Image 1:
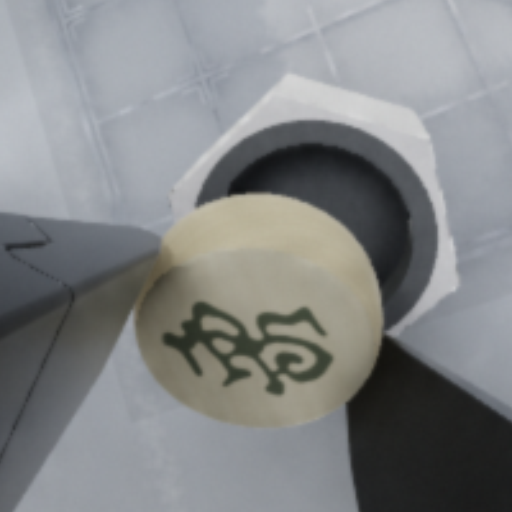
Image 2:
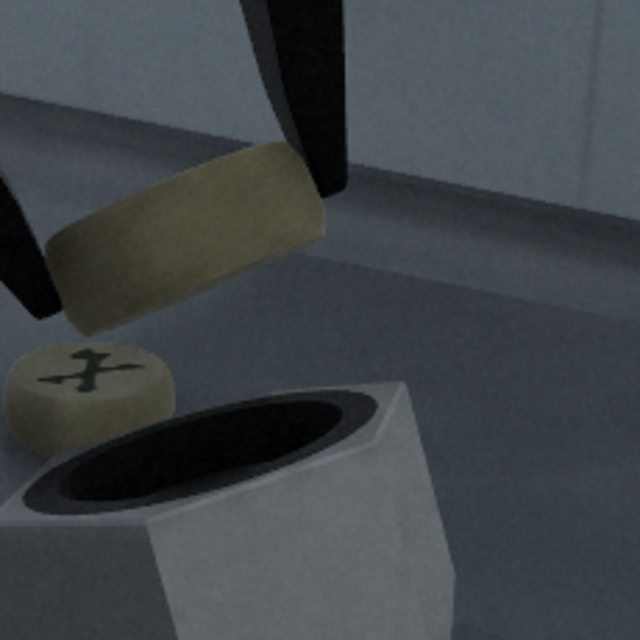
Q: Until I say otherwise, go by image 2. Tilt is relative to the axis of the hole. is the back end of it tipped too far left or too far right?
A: left

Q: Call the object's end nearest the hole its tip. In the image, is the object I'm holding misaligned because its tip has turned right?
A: Yes

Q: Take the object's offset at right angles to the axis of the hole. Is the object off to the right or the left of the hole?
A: It's off to the right.

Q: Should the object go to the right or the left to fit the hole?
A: It should go to the left.

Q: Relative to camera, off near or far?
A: Far

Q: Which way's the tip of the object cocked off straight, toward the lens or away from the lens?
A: Toward
